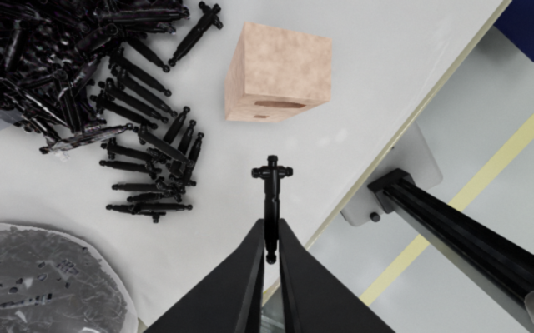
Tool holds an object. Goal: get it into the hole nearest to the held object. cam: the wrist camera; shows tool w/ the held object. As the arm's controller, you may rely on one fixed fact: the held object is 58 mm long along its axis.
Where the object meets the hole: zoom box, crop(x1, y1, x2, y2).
crop(120, 10, 410, 300)
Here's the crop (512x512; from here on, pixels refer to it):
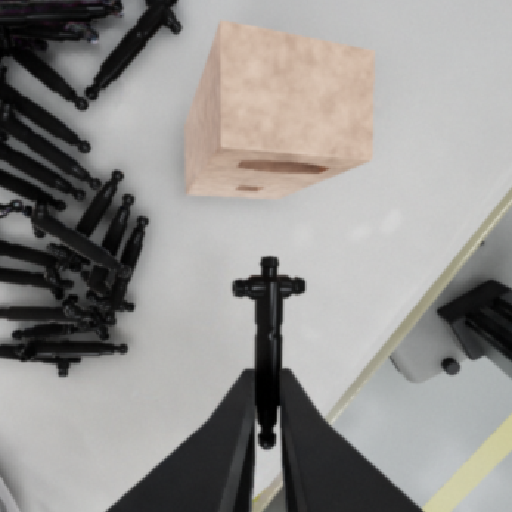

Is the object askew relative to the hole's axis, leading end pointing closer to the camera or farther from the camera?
Closer

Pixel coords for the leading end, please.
(269, 256)

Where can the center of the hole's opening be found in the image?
(283, 167)

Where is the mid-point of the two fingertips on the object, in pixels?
(267, 384)

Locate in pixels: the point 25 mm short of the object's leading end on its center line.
(268, 341)

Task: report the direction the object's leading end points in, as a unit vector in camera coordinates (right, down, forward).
[0.01, -0.99, -0.12]

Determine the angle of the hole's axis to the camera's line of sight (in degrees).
76.7

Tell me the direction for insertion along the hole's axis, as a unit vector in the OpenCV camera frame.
[0.00, -1.00, -0.05]

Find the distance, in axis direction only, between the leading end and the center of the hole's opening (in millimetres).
25.2

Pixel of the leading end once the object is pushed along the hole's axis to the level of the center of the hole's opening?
(270, 167)
